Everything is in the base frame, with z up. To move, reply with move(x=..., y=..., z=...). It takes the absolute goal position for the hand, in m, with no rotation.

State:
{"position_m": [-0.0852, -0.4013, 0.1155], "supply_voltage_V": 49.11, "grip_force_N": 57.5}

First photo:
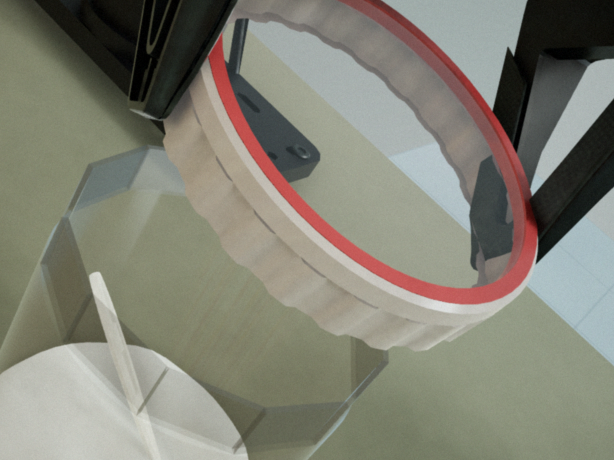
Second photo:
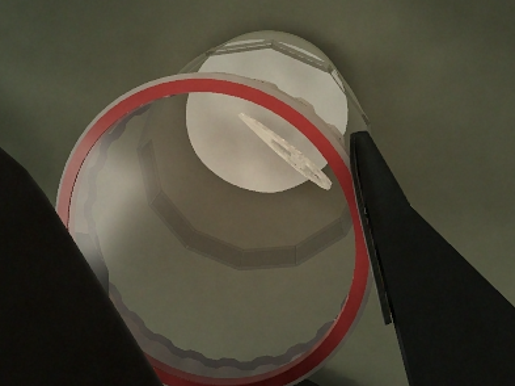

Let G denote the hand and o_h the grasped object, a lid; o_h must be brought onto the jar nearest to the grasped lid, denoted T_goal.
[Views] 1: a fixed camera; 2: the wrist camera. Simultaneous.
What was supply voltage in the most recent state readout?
49.11 V

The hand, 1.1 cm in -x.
move(x=-0.0962, y=-0.4013, z=0.1155)
